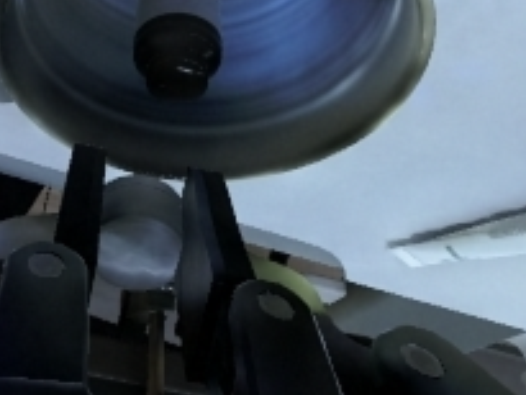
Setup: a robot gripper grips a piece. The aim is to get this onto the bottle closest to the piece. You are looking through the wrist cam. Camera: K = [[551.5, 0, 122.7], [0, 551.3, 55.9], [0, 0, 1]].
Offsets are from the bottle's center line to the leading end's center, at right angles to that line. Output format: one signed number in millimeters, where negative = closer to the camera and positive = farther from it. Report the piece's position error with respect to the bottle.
7.7
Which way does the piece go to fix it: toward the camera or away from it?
Toward the camera, 7.7 mm.
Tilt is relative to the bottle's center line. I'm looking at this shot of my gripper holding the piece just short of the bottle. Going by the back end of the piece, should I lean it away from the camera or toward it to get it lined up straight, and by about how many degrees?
Away from the camera, 20.9°
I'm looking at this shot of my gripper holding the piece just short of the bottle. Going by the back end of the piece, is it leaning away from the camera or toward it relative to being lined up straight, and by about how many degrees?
Toward the camera, 20.9°
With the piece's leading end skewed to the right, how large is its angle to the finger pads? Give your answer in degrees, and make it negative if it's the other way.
0.2
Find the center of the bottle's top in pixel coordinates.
(176, 84)
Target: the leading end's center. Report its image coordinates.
(137, 211)
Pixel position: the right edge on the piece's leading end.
(184, 213)
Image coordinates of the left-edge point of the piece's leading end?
(90, 209)
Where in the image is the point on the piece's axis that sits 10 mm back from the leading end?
(136, 243)
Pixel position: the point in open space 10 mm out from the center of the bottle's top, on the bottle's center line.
(176, 115)
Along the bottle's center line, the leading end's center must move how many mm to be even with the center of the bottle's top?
32.2 mm
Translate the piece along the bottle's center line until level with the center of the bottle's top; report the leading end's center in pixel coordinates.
(144, 101)
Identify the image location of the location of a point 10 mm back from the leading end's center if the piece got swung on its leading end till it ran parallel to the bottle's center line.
(134, 253)
